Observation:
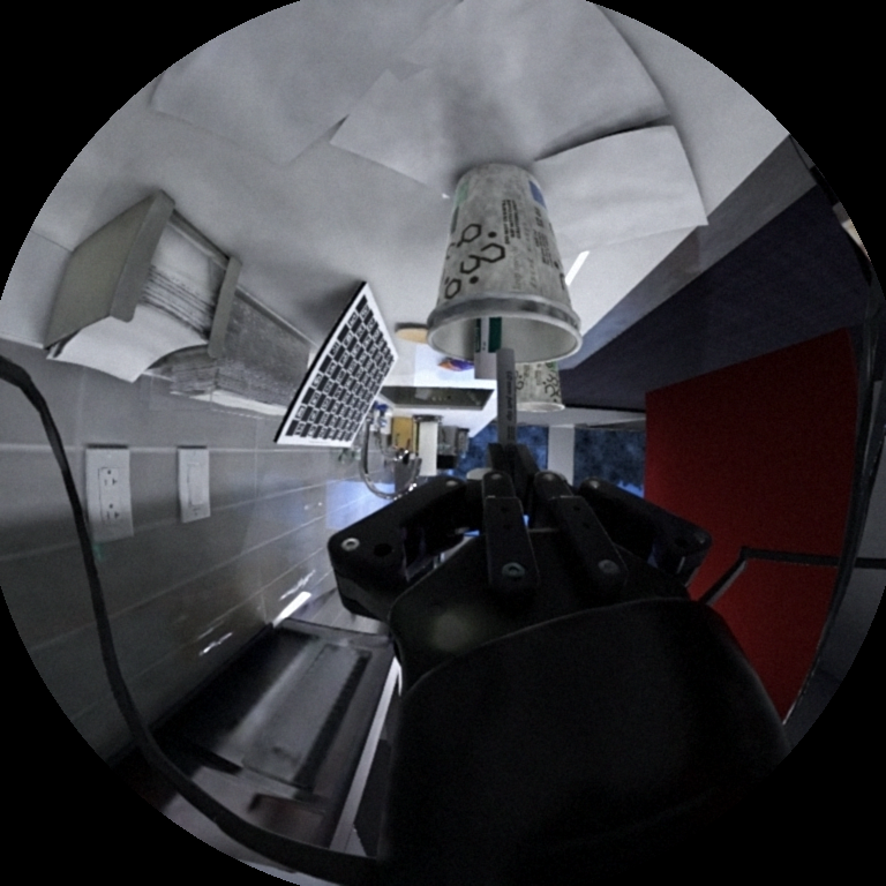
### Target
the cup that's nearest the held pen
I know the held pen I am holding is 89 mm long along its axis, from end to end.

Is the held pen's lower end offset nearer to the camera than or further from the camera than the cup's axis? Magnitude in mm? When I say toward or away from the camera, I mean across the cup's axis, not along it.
Further, 0.2 mm
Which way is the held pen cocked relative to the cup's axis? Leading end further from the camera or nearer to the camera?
Further
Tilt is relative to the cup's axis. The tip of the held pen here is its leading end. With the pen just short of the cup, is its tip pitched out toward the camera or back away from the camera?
Back away from the camera
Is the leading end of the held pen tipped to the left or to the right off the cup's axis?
Left
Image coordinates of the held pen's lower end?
[505, 352]
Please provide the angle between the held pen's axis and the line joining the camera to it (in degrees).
64°
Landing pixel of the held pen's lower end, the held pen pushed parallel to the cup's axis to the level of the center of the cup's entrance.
[505, 345]
